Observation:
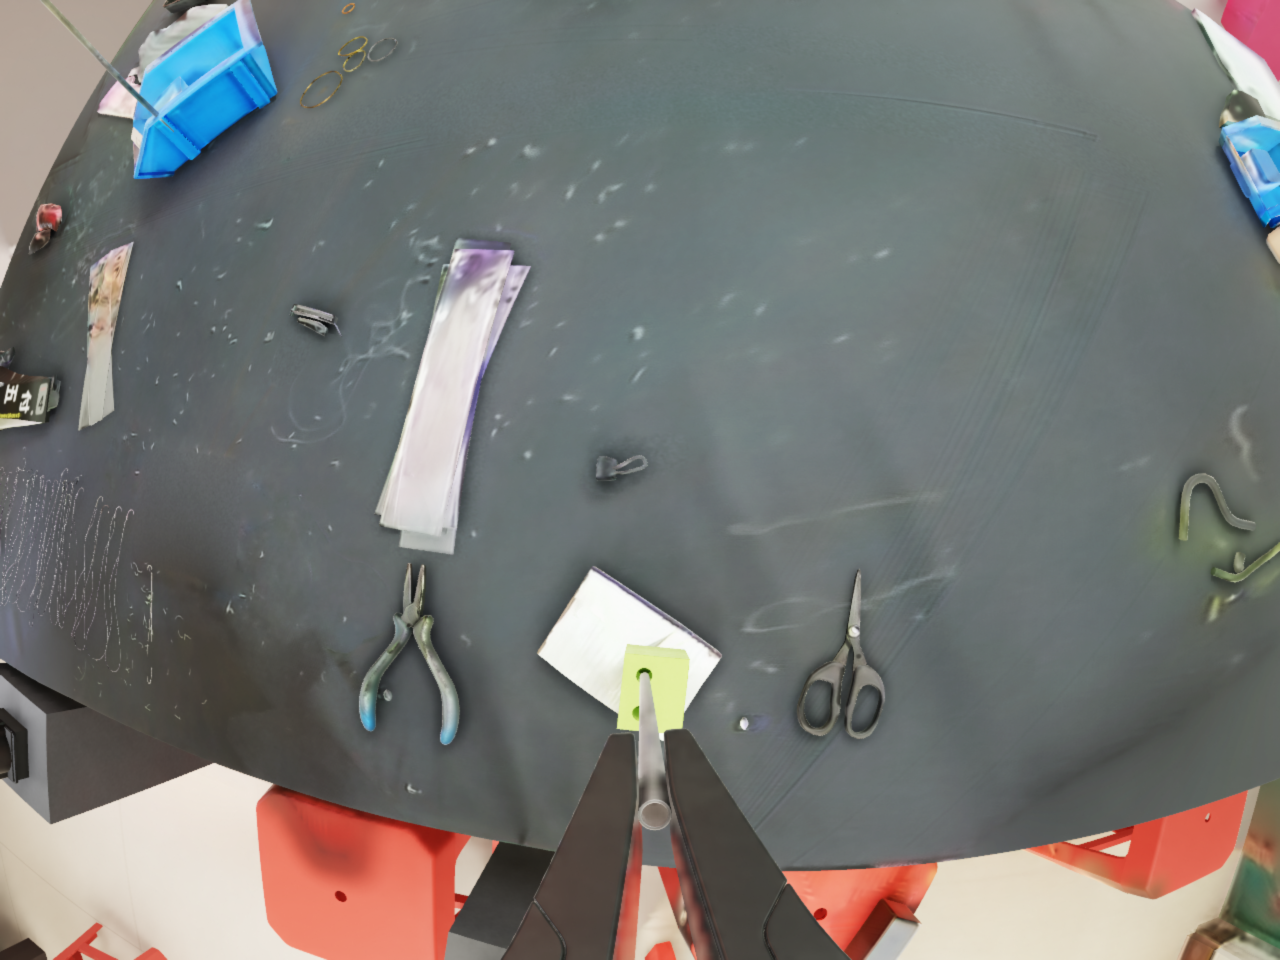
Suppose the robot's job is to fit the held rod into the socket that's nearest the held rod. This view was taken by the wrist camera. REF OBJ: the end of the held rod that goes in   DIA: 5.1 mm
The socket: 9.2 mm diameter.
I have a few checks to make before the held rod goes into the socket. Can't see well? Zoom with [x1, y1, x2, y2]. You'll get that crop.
[610, 630, 710, 730]
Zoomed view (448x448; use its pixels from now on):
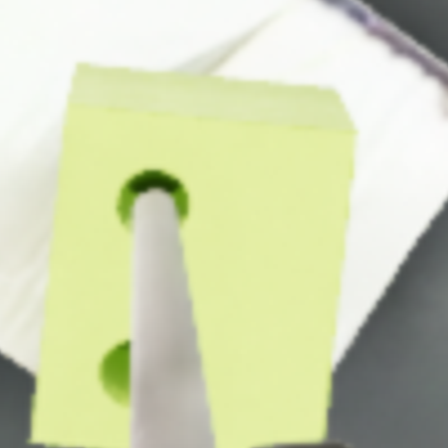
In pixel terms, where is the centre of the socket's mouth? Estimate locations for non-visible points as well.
(153,205)
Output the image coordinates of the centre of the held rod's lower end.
(154,210)
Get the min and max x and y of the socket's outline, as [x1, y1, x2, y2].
[116, 169, 189, 241]
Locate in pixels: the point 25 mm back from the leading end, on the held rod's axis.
(156,231)
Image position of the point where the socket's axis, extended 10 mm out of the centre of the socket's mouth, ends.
(153,219)
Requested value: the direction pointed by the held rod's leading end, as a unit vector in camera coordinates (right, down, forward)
[0.00, 0.23, 0.97]
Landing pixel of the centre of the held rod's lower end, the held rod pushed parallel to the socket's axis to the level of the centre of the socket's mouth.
(154,175)
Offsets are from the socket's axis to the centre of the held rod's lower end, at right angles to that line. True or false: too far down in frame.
False
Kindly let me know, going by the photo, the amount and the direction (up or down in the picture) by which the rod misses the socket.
Up, 3.9 mm
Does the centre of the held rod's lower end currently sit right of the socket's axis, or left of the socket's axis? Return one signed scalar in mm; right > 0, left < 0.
0.2
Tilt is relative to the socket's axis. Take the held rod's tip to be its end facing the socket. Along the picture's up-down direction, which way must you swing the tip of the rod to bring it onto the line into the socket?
Upward
